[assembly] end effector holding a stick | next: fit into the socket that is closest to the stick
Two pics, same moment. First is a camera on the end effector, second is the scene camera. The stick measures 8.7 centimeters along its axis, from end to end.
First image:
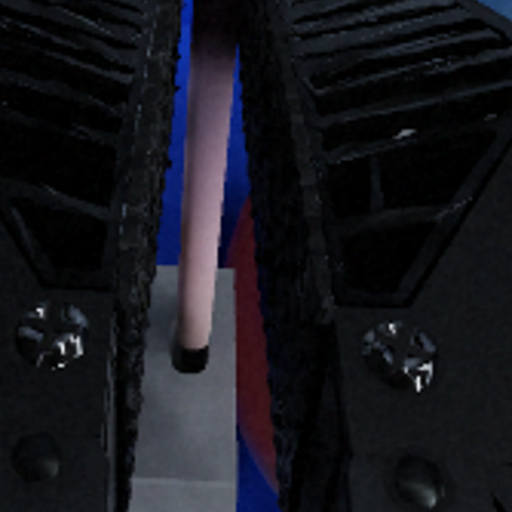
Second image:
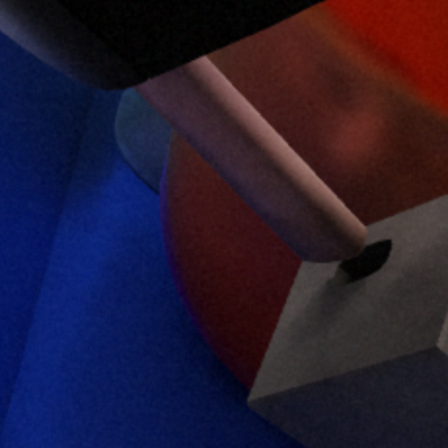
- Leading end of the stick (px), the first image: [192, 321]
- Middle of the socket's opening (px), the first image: [189, 342]
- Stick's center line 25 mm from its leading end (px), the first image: [199, 231]
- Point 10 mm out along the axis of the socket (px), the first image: [190, 298]
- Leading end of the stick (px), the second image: [340, 251]
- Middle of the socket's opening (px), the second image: [362, 263]
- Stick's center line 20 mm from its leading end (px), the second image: [258, 165]
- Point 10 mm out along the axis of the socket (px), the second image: [311, 225]
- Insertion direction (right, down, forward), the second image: [0.75, 0.55, 0.36]
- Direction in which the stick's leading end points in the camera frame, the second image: [0.61, 0.61, 0.50]
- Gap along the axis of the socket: 3.1 mm
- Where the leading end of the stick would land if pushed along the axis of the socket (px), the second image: [356, 263]
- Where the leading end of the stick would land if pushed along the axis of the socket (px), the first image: [192, 334]
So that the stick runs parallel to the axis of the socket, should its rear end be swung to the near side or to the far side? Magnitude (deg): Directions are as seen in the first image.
11.8° to the far side
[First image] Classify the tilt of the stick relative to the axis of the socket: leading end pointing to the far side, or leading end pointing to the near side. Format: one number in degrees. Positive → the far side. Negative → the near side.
11.8
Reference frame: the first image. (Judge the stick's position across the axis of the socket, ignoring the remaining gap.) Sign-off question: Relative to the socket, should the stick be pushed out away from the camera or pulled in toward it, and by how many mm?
In toward the camera, 1.6 mm
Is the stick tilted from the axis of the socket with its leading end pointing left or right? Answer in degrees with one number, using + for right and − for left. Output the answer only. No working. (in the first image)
-1.4
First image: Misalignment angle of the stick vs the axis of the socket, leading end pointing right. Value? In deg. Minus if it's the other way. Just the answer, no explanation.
-1.4
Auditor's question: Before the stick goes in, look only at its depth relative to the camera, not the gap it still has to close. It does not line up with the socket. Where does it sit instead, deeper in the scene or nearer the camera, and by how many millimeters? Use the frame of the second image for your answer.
Deeper in the scene, 1.6 mm
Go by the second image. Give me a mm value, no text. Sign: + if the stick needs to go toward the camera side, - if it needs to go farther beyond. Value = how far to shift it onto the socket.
1.6
